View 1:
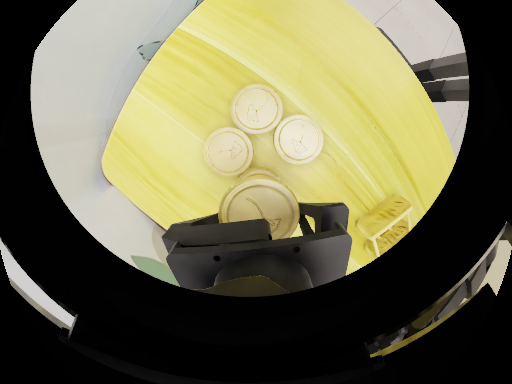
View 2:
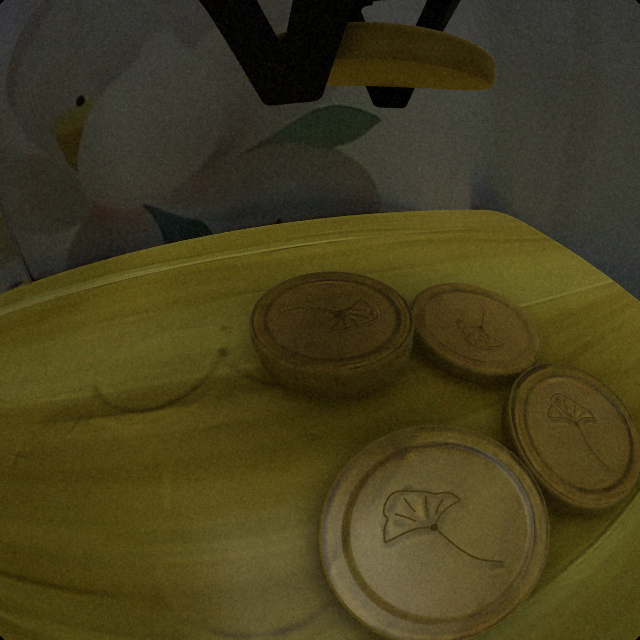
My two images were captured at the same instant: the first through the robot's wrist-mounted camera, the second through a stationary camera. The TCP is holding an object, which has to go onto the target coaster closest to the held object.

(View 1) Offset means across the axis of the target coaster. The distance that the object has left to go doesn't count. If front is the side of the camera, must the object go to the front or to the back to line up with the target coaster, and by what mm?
To the back, 15 mm.

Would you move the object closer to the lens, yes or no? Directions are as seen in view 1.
No
